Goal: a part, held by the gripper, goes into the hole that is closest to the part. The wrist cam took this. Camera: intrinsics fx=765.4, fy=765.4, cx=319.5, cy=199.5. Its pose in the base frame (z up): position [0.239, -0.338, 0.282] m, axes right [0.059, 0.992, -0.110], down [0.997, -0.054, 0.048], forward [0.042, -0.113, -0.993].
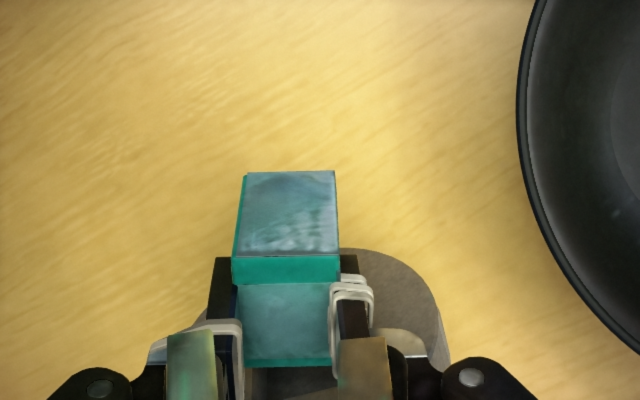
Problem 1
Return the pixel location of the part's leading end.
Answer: (293, 318)
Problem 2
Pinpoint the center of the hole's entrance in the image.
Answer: (301, 337)
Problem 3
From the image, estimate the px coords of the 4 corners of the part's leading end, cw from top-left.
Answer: (252, 276), (337, 274), (341, 368), (242, 370)
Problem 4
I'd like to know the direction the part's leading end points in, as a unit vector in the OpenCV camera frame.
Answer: [0.03, 0.84, 0.54]
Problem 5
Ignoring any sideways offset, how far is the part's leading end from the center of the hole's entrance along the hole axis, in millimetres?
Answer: 7.7 mm
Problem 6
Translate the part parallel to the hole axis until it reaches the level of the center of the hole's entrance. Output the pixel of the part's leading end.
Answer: (301, 337)
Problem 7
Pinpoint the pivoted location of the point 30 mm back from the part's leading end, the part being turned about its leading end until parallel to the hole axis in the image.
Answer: (259, 239)
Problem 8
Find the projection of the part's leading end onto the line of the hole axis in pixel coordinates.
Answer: (293, 319)
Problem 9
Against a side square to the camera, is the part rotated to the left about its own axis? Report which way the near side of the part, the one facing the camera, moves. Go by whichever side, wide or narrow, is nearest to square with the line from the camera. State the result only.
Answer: Yes
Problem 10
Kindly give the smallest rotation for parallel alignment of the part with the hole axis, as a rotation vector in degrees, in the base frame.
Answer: [8, 3, 13]
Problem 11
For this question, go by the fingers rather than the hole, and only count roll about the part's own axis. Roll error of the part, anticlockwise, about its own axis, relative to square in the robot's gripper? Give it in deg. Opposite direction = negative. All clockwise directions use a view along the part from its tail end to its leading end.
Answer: -1.4
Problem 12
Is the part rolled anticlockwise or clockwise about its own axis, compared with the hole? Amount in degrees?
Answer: Clockwise, 2.3°
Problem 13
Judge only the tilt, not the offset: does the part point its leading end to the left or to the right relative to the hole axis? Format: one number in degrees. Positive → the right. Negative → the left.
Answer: -15.0
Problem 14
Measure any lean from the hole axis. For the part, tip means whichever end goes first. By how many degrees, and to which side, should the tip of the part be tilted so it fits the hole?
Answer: 15.0° to the right
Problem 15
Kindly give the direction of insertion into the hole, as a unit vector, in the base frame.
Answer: [0.82, 0.18, -0.54]
